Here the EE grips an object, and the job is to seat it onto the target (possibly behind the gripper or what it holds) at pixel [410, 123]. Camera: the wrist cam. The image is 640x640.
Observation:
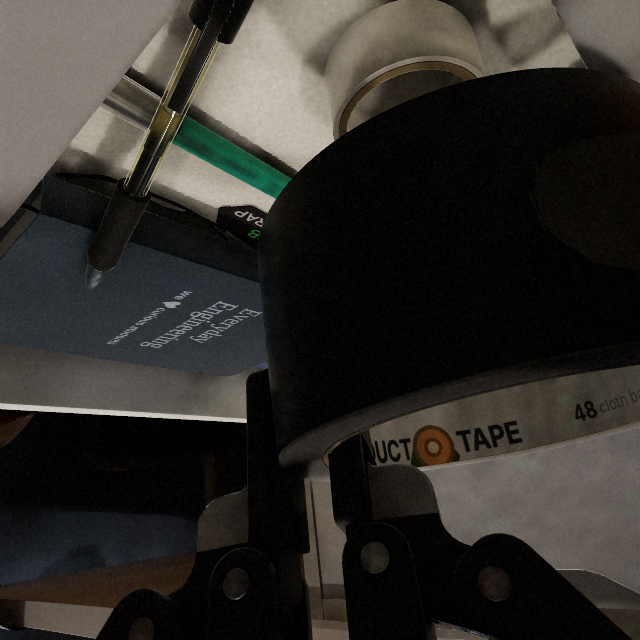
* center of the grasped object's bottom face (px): [452, 235]
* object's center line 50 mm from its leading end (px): [513, 434]
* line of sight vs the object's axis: 60°
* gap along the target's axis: 47.4 mm
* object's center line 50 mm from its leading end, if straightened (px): [500, 438]
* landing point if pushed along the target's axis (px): [418, 89]

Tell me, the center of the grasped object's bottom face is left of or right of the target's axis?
right

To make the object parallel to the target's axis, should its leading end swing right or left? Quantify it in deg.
right, 3°

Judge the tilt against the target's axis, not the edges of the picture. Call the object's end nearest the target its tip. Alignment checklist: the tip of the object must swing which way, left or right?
right

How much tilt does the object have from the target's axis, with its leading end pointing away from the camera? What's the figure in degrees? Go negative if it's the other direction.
3

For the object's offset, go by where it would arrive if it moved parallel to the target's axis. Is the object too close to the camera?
Yes.

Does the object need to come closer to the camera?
No.
